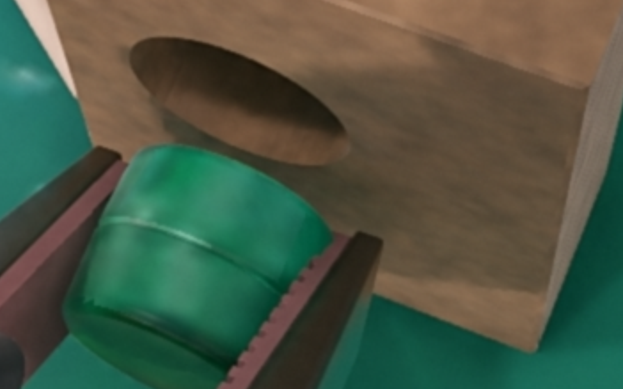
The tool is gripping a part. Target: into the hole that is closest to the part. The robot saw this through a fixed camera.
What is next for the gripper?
Move the part 5.5 mm to the left and 7.3 mm nearer to the camera. Then push it straight in.

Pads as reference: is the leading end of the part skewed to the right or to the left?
Right
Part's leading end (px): (236, 199)
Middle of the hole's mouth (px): (238, 102)
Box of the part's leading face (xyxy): [136, 139, 339, 256]
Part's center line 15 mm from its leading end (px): (192, 291)
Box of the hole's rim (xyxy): [128, 36, 350, 165]
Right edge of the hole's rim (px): (347, 153)
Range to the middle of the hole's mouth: 28.7 cm
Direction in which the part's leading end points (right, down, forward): [0.42, -0.84, 0.35]
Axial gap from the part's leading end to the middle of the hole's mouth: 10.5 mm
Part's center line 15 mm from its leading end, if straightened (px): (193, 292)
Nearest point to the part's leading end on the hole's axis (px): (208, 166)
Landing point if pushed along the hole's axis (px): (265, 136)
